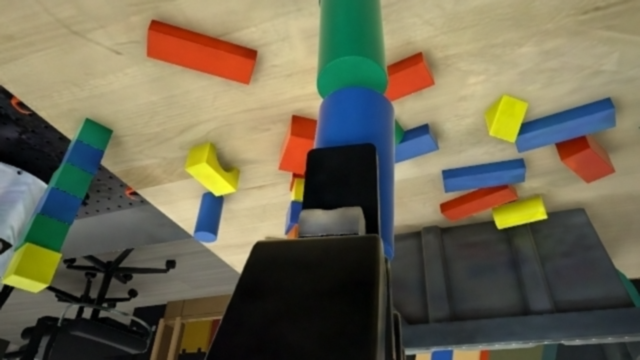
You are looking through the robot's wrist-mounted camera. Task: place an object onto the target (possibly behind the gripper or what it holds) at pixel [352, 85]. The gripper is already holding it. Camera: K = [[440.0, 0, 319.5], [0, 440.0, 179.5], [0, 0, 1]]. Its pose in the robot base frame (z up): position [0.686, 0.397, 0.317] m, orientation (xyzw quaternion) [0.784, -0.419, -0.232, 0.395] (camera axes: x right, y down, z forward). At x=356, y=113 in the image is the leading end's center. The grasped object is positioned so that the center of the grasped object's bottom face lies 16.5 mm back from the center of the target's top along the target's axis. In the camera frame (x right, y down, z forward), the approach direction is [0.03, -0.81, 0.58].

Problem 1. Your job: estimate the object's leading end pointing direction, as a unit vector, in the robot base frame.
[0.05, -0.05, -1.00]
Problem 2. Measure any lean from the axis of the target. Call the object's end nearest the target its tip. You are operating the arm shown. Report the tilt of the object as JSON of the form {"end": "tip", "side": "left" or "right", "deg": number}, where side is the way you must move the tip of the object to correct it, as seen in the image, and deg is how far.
{"end": "tip", "side": "left", "deg": 4}
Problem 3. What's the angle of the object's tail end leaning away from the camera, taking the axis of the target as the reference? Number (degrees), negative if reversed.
1
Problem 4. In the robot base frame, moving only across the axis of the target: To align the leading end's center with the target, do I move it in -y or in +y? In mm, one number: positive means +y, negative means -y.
1.0
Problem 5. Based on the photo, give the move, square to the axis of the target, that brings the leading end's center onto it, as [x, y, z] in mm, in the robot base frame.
[-1.4, 1.0, 0.0]
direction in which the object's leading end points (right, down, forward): [0.10, -0.82, 0.56]
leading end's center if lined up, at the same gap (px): x=352, y=114
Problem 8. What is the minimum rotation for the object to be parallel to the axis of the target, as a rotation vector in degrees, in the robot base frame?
[3, 3, 0]
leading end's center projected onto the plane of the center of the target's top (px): x=356, y=84
